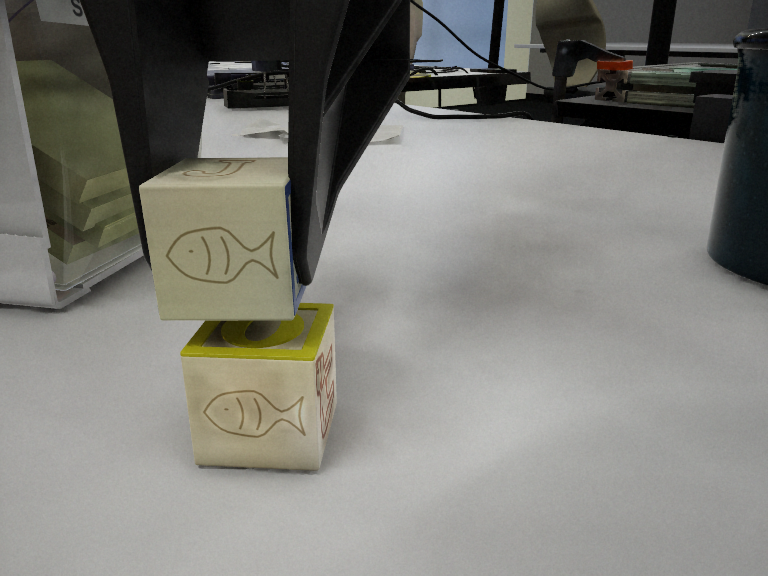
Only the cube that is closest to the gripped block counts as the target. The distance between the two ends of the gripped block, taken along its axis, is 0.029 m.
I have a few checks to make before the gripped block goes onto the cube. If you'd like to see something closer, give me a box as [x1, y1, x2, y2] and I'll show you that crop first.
[80, 140, 420, 480]
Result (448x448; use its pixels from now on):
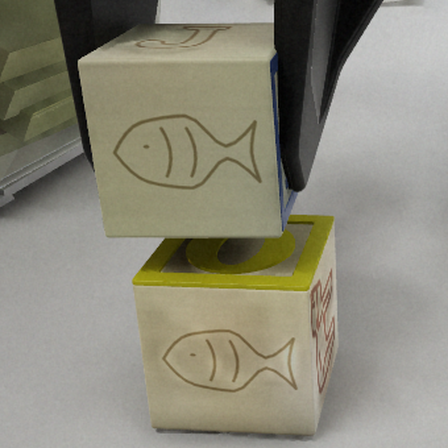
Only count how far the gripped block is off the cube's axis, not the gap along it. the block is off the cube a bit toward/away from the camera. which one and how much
away, 3 mm
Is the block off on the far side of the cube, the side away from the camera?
Yes
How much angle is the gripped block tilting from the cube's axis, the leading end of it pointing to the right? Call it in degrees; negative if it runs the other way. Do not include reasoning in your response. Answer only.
+1
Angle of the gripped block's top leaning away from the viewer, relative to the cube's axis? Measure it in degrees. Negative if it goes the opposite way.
0
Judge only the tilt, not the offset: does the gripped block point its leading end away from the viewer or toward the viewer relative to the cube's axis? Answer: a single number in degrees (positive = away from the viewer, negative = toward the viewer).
0
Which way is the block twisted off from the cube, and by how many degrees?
Counterclockwise, 2°
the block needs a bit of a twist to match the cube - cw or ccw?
cw
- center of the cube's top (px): [241, 245]
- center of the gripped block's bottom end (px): [214, 204]
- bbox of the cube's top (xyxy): [129, 210, 335, 286]
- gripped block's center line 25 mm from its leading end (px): [199, 64]
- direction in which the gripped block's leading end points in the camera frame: [0.02, 0.93, 0.37]
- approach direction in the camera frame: [0.00, 0.93, 0.37]
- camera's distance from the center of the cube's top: 15.3 cm
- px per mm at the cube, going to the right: 5.8
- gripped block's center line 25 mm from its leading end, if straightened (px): [201, 64]
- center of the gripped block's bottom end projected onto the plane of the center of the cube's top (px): [217, 240]
